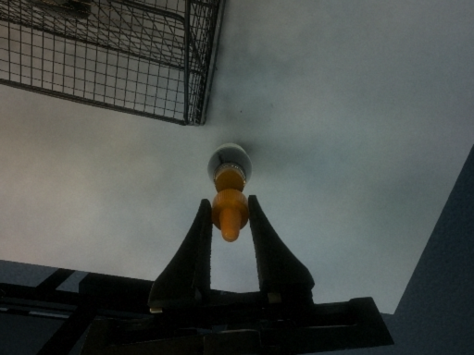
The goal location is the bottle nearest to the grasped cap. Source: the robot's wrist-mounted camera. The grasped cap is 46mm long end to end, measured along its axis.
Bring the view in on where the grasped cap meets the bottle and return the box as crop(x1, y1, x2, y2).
crop(180, 140, 290, 250)
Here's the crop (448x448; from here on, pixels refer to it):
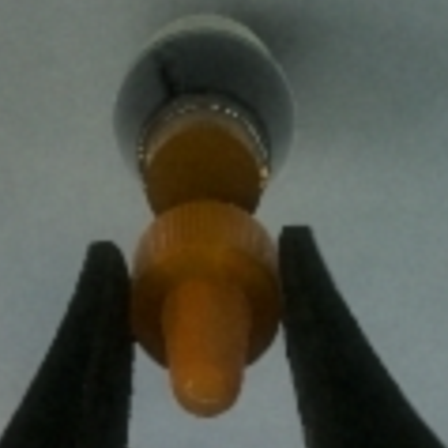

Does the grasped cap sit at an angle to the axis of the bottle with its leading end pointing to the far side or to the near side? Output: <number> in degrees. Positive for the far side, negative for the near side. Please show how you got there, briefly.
Leading end at (205, 267)
30 mm back along its center line: (206, 344)
If it were straight, that would be at (205, 331)
The difference has a component of 13.3 px to the far side
At about 5.16 px/mm, that's 13.3 / 5.16 = 2.6 mm
Its tail end leans asin(2.6 / 30) = 5° that way, so its leading end points to the near side
Answer: -5

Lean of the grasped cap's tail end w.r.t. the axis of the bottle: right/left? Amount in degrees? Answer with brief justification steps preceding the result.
Leading end at (205, 267)
30 mm back along its center line: (206, 344)
If it were straight, that would be at (205, 331)
The difference has a component of 1.2 px right
At about 5.63 px/mm, that's 1.2 / 5.63 = 0.2 mm
Its tail end leans asin(0.2 / 30) = 0° that way
Answer: 0°

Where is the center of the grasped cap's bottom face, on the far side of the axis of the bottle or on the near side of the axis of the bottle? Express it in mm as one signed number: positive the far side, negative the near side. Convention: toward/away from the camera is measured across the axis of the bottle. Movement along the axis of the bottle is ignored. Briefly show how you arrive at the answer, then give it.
Leading end at (205, 267), bottle at (203, 186)
Gap along the axis ≈ 4.3 mm
Pushed straight on, it lands at (205, 260)
Its miss has a component of 74.0 px to the far side
Scale that way ≈ 4.37 px/mm
Offset = 74.0 / 4.37 = 16.9 mm
Answer: 16.9

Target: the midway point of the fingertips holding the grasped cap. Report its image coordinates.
(204, 262)

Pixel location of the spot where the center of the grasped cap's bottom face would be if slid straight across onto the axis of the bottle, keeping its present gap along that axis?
(203, 191)

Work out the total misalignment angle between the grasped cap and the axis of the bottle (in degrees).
5°
